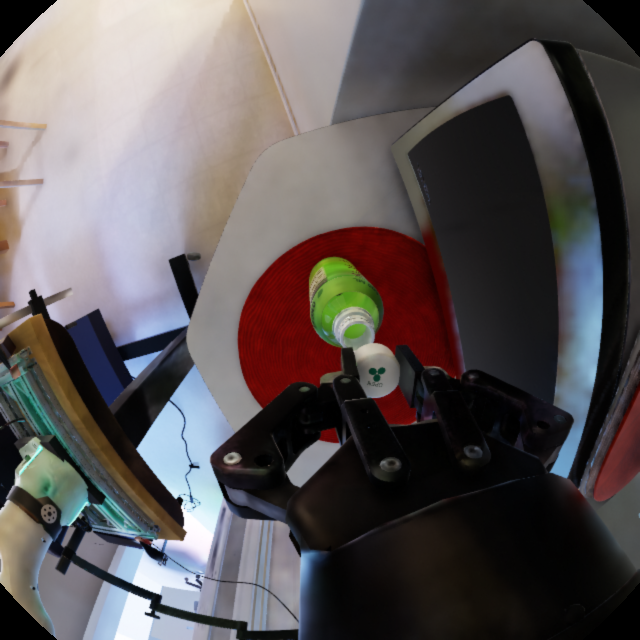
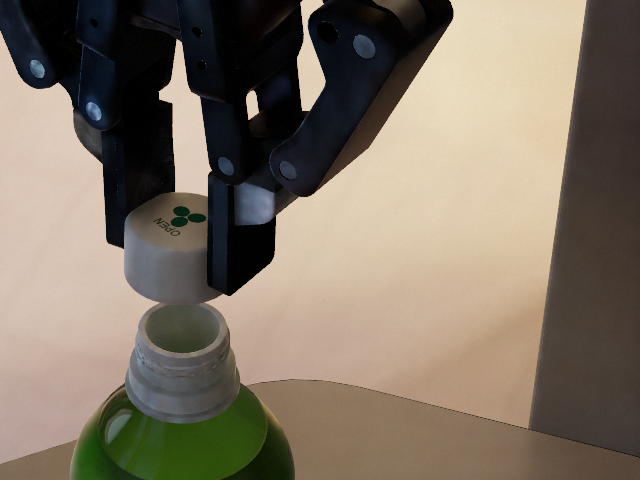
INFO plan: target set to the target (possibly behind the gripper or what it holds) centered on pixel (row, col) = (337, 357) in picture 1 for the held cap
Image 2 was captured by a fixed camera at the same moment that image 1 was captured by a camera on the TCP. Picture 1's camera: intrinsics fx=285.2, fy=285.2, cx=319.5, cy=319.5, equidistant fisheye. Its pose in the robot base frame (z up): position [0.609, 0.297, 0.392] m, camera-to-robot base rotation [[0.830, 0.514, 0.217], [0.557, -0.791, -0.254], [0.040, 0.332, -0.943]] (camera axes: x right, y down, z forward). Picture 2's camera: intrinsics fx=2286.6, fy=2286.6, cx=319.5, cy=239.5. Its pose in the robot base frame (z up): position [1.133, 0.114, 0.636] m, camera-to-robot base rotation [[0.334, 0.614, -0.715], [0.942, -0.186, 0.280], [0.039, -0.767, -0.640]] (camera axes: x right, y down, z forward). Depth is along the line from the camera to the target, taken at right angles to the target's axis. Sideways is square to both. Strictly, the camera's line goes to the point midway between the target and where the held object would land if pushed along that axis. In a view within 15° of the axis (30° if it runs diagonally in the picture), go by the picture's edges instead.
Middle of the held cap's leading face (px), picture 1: [372, 364]
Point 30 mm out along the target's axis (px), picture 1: [365, 356]
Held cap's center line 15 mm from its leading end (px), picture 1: [376, 375]
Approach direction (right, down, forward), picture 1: [-0.04, -0.33, 0.94]
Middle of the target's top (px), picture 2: [182, 327]
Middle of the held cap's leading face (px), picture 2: [180, 274]
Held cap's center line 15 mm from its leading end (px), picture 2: [181, 228]
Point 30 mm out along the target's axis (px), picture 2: [182, 244]
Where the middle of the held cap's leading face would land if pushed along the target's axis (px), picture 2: [180, 349]
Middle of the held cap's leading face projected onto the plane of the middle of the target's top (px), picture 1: [364, 346]
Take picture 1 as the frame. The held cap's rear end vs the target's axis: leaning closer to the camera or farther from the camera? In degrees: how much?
Closer, 6°
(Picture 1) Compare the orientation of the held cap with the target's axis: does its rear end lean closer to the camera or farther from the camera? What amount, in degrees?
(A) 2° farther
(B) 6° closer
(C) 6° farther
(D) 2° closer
B
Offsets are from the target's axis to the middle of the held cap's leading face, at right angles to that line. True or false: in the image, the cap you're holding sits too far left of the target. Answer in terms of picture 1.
False
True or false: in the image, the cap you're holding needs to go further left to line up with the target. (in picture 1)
True
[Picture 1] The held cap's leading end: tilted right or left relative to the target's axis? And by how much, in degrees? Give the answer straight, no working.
0°
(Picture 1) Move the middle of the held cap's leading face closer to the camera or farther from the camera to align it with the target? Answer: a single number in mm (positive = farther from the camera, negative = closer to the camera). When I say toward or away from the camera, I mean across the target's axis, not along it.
-9.0
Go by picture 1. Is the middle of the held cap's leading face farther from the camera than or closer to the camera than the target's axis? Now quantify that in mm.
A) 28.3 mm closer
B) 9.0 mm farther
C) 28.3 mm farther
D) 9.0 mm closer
B
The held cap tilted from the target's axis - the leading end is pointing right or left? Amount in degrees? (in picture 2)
Left, 1°
